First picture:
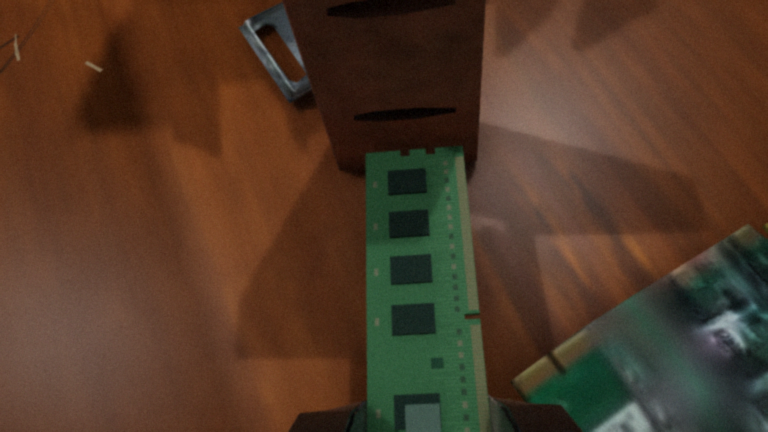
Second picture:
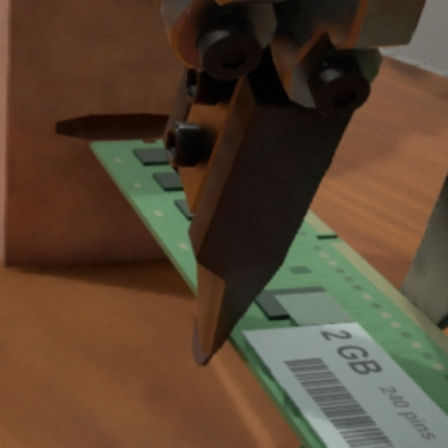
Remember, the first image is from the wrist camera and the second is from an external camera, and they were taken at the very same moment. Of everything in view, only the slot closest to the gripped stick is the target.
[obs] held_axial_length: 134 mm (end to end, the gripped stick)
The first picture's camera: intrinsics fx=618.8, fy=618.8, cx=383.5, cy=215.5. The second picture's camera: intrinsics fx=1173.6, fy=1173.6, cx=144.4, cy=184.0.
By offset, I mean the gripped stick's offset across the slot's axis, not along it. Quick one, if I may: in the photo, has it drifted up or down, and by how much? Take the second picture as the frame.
Up, 1.8 mm
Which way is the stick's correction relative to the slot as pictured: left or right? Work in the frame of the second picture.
Left
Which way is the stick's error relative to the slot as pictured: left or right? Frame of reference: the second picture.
Right
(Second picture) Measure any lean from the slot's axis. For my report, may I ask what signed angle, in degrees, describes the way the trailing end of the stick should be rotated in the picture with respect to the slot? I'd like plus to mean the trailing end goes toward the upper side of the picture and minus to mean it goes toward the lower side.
-3°
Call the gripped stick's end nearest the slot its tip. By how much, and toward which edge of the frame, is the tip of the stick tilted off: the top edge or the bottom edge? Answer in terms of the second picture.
3° toward the bottom edge
